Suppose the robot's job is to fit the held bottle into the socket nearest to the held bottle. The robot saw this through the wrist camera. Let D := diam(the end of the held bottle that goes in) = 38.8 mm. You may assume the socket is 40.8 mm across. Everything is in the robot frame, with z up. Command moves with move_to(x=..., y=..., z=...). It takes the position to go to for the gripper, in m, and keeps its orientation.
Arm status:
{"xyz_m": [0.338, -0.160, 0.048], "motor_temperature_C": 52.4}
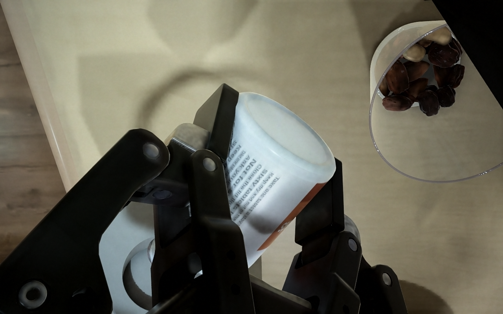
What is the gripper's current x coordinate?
0.338
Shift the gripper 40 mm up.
move_to(x=0.338, y=-0.160, z=0.088)
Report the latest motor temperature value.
52.4 C
